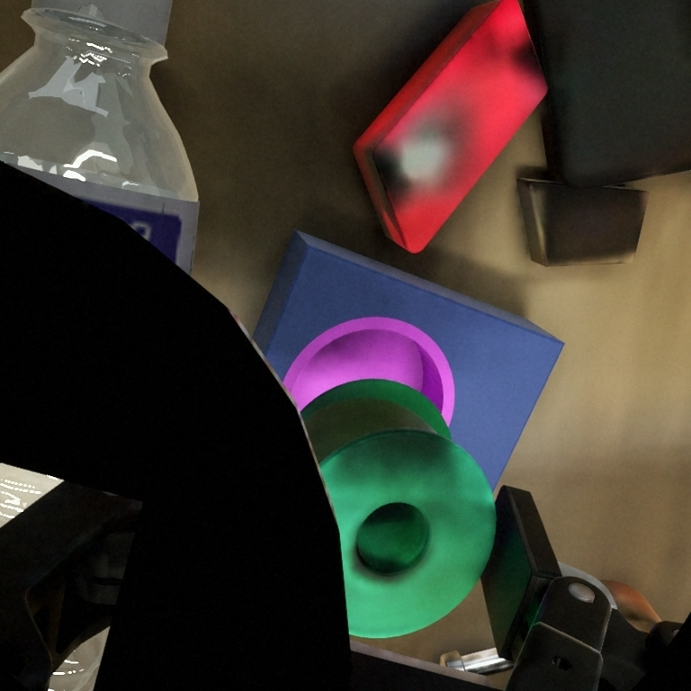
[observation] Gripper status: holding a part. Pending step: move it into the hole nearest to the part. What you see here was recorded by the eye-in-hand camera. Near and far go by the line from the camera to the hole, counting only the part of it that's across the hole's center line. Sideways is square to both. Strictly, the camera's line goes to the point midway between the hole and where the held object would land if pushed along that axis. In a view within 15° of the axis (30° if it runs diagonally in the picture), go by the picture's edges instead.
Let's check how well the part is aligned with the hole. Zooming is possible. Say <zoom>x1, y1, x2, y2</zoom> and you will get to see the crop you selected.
<zoom>130, 260, 480, 610</zoom>
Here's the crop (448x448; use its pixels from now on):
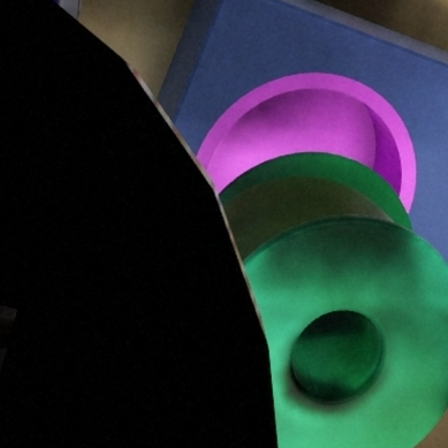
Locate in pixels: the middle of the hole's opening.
[303, 189]
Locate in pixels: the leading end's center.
[301, 265]
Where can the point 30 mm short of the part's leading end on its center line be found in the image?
[333, 336]
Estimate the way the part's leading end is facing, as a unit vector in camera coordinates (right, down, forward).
[-0.16, -0.27, 0.95]
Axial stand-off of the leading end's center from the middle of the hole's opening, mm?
36.3 mm
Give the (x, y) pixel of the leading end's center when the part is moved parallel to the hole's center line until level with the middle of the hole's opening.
[268, 199]
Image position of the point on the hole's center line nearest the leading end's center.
[342, 254]
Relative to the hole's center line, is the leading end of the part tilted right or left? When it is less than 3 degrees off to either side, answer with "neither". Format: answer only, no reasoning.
neither
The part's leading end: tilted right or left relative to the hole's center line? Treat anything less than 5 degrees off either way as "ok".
ok
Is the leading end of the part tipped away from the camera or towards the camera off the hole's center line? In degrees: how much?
Away, 2 degrees
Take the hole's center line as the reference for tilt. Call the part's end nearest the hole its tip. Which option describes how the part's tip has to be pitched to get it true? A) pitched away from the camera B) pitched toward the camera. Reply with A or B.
B
